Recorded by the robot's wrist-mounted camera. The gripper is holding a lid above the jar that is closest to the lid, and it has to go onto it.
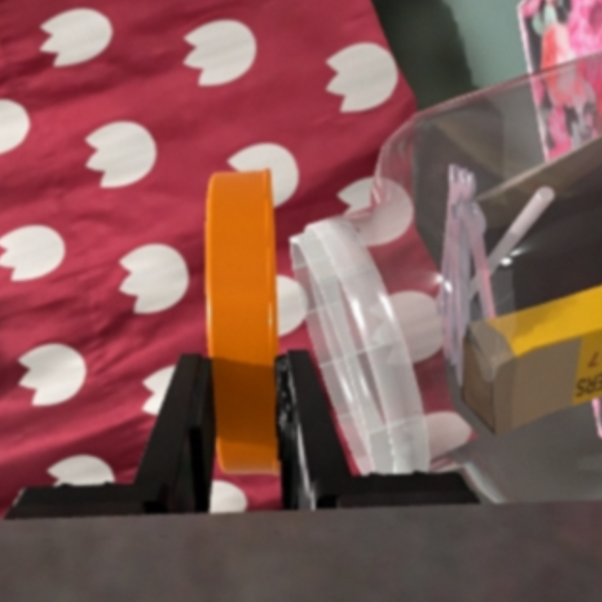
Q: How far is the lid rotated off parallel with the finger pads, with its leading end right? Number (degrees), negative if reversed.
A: 89
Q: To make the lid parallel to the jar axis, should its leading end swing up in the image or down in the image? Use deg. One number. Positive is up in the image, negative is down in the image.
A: 16
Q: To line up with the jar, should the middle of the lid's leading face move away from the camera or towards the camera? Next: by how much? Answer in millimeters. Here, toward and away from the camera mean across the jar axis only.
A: Can't tell exactly from this view: somewhere between 13.0 mm towards and 16.0 mm away. A closer look or another angle would help.
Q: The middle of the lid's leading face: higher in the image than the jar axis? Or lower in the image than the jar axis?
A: higher
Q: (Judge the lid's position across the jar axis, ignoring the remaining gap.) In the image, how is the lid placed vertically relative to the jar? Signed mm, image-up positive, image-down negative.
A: +21.0 mm
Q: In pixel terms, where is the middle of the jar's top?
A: (329,362)
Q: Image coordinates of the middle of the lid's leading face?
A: (274,324)
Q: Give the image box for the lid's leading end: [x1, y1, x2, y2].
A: [269, 169, 280, 474]
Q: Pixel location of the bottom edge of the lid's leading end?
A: (278,472)
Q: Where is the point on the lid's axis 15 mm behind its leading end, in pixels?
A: (235,325)
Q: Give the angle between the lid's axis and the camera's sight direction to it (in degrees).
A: 89
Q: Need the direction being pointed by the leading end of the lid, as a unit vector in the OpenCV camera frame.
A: [1.00, -0.03, -0.02]
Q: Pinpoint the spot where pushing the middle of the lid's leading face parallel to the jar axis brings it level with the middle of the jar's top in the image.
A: (316,310)
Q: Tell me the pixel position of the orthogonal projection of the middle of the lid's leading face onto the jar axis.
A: (289,375)
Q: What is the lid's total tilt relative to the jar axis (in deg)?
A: 16
